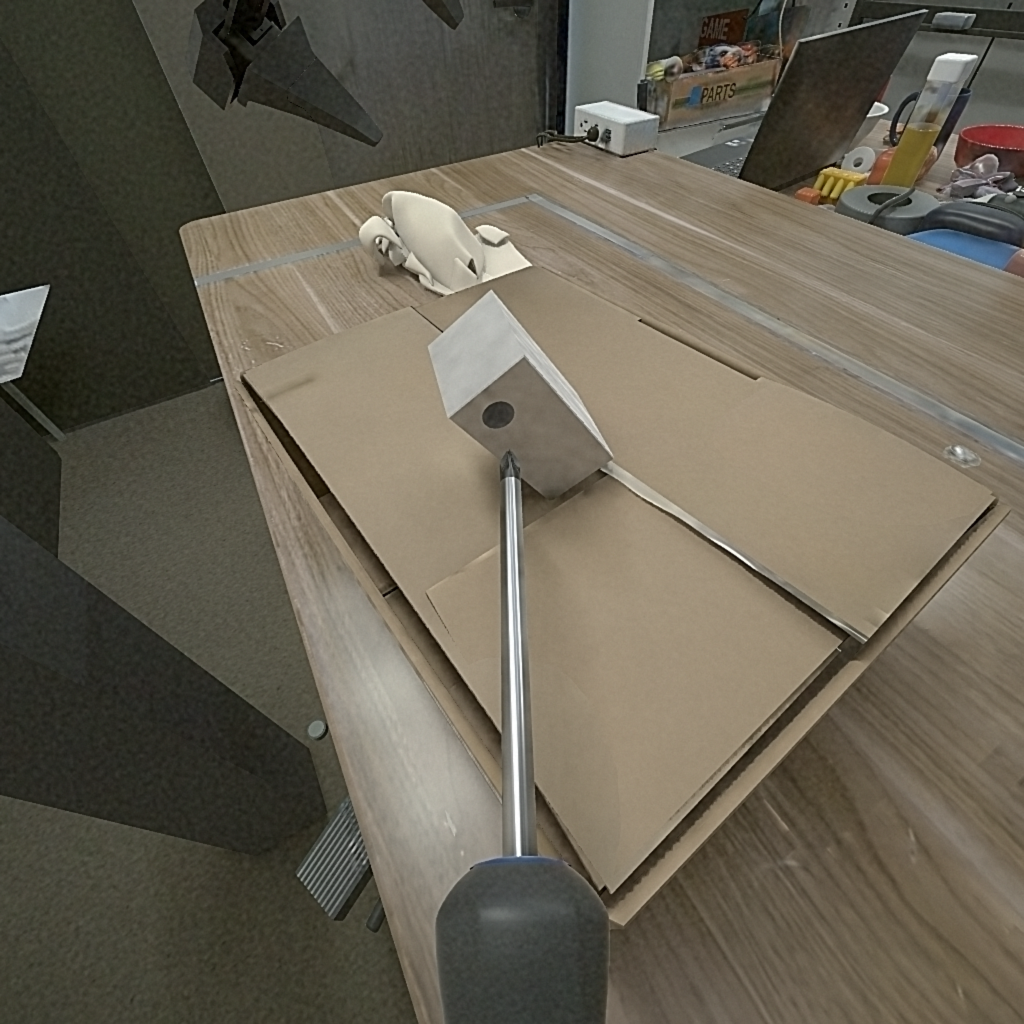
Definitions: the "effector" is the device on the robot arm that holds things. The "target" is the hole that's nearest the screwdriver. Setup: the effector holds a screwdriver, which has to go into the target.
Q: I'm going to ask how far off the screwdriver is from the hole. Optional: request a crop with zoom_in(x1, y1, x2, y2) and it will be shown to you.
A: zoom_in(450, 380, 600, 530)
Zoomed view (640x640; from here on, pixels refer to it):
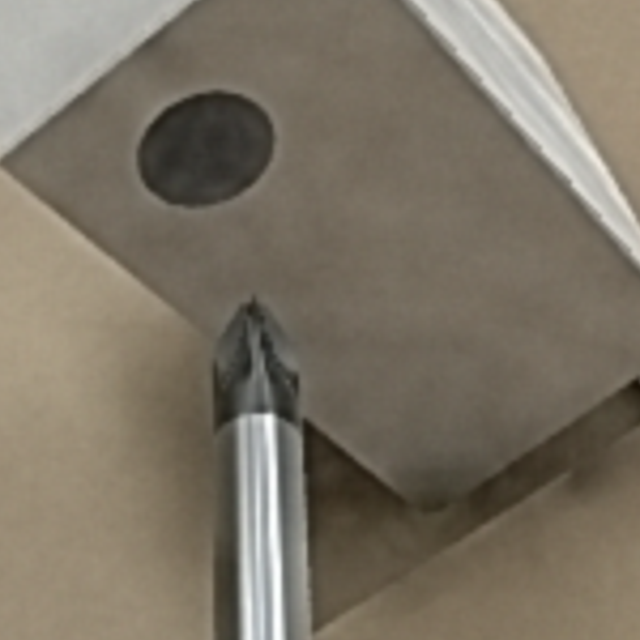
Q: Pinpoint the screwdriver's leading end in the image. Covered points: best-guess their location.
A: (253, 305)
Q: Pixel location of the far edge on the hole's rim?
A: (226, 201)
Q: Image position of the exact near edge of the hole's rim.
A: (186, 96)
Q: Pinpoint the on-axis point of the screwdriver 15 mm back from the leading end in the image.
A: (257, 456)
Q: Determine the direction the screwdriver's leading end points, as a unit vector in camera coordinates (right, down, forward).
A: [-0.02, -0.75, 0.66]
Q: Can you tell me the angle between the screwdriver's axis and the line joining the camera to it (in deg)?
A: 41.6
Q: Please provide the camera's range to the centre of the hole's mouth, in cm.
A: 15.8 cm
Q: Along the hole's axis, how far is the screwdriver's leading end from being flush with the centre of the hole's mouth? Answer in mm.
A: 13.1 mm
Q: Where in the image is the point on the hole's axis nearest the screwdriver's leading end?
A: (250, 265)
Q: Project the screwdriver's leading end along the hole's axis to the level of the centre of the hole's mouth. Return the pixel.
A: (210, 191)
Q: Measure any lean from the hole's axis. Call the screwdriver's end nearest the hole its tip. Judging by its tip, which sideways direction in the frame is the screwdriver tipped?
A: Right
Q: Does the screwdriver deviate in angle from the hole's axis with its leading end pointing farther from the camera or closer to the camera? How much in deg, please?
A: 4.4 deg farther
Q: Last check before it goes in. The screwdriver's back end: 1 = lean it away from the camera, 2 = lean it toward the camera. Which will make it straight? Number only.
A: 1
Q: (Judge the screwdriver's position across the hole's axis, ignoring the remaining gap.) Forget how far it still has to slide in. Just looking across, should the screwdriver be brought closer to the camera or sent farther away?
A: closer
